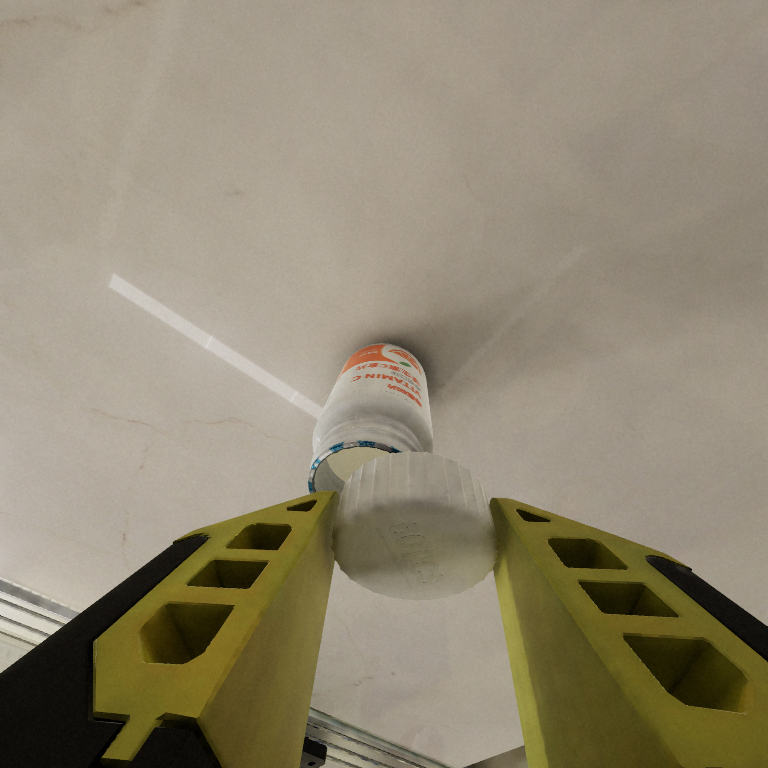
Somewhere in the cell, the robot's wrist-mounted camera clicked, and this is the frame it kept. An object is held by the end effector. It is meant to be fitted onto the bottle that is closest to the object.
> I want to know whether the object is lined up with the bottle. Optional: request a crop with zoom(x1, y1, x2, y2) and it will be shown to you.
zoom(270, 320, 610, 660)
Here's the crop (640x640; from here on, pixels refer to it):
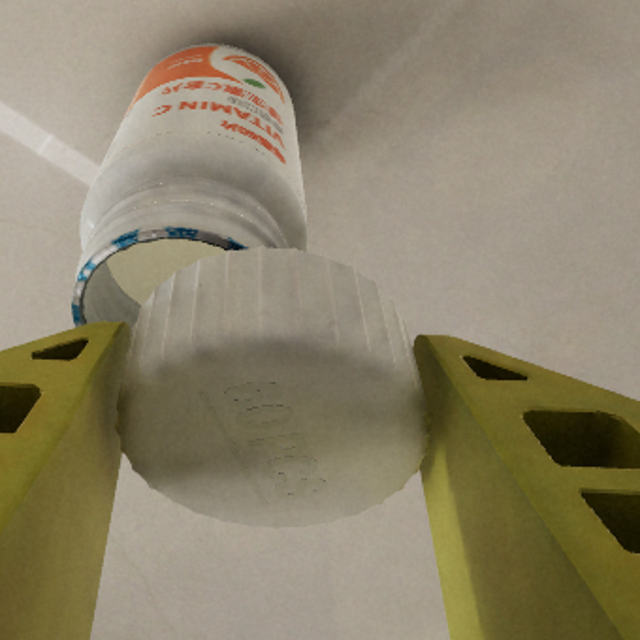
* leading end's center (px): [268, 351]
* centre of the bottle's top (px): [180, 321]
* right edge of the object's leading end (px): [406, 362]
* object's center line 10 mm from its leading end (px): [269, 409]
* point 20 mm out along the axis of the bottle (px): [161, 431]
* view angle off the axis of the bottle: 44°
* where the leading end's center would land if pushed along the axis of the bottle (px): [268, 331]
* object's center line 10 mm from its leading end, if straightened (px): [269, 407]
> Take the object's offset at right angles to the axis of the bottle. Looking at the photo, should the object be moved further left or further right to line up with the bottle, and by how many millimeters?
Further left, 14.1 mm
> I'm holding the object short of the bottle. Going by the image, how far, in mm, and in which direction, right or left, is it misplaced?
14.1 mm, right
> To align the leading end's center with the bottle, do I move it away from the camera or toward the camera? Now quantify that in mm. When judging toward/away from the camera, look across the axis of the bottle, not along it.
0.5 mm toward
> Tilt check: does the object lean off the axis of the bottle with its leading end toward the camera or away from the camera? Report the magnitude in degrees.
3° toward
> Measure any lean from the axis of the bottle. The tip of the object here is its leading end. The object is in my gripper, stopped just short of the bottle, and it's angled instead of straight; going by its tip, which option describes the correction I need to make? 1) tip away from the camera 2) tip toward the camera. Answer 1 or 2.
1
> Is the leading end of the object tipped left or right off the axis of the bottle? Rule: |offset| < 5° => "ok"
ok
